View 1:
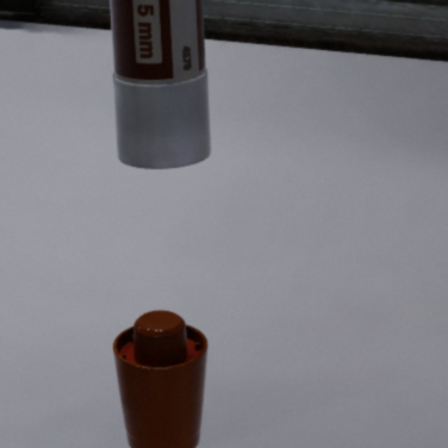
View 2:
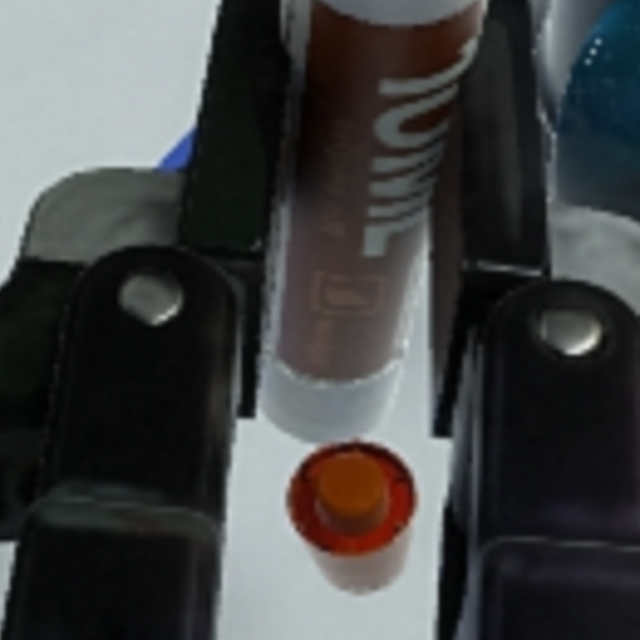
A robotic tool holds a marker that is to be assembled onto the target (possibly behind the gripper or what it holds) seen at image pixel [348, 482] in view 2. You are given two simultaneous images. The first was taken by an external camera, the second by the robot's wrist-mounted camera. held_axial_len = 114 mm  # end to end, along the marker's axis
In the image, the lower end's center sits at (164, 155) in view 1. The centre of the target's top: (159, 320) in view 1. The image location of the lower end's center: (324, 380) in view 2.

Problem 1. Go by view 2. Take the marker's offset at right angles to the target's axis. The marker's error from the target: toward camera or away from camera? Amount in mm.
Toward camera, 2.0 mm.
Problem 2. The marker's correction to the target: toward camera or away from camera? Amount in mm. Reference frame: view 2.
Away from camera, 2.0 mm.
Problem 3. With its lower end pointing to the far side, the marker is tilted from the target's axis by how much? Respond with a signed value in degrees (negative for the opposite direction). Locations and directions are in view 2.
3
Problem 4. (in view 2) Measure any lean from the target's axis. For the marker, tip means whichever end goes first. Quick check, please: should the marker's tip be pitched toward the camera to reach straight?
Yes
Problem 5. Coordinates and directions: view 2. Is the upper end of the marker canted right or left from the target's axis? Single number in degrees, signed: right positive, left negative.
8
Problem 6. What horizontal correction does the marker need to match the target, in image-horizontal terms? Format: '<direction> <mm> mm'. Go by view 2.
right 0.7 mm
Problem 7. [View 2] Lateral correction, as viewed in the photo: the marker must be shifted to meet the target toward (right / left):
Right
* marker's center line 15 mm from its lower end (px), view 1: (160, 79)
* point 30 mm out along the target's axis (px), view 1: (154, 184)
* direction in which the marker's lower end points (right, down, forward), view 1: [0.06, 0.93, 0.36]
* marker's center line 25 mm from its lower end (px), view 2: (340, 281)
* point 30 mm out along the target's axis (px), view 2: (331, 387)
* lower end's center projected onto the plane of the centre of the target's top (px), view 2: (346, 495)
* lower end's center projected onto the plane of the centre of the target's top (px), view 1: (170, 319)
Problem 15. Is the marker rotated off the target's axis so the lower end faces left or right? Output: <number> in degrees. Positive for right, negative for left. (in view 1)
1
